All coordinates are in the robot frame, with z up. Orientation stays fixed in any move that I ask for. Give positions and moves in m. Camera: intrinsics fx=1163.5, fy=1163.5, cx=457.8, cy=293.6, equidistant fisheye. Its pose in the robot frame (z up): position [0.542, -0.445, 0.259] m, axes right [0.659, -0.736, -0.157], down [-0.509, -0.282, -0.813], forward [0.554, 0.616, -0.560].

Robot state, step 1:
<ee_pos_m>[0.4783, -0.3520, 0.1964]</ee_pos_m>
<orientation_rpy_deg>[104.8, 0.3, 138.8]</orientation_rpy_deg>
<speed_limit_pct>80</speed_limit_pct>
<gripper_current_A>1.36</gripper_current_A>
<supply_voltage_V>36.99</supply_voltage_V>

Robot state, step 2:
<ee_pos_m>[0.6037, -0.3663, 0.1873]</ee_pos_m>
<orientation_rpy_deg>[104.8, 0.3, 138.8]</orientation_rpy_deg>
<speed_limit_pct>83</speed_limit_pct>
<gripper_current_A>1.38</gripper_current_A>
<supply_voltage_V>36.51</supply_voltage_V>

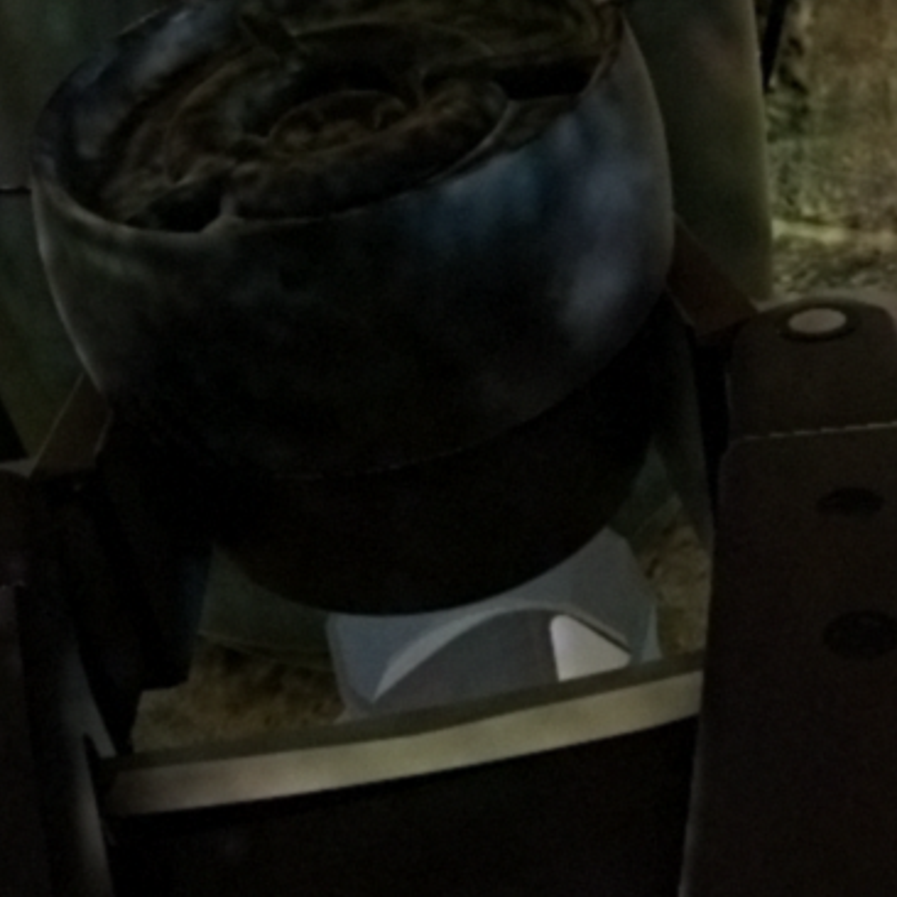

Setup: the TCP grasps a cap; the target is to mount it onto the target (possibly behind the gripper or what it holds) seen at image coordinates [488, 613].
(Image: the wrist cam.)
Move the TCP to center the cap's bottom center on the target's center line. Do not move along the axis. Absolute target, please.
[0.6090, -0.3643, 0.1873]

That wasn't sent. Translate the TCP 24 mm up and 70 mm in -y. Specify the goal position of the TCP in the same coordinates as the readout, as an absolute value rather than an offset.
[0.6037, -0.4363, 0.2113]
